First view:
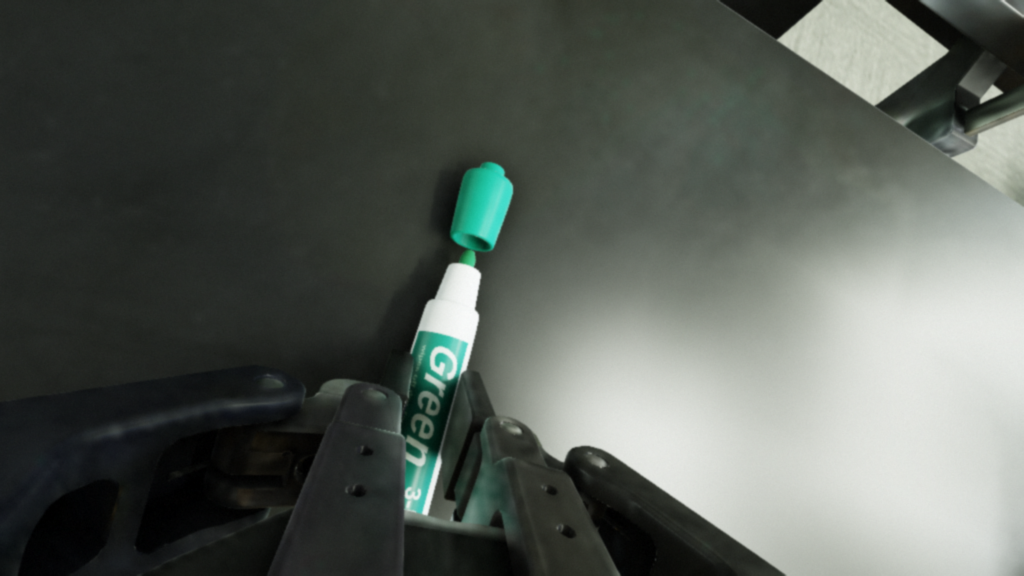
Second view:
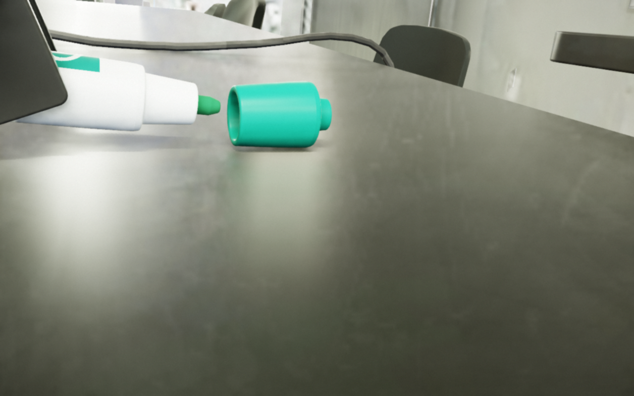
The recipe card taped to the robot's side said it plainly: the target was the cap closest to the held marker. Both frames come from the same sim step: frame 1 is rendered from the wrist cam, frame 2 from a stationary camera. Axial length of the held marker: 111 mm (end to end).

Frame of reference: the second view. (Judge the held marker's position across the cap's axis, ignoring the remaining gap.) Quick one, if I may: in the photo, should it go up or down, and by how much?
Down, 2.4 mm
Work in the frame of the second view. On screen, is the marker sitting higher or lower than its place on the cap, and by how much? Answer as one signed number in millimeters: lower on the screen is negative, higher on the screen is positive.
+2.4 mm
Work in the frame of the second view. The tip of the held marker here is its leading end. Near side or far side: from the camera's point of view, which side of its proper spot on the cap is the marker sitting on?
Near side
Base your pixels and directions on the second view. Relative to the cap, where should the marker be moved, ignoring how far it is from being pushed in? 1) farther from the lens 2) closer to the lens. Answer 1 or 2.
1
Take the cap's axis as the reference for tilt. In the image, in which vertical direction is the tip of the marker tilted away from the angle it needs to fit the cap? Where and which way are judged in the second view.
Down
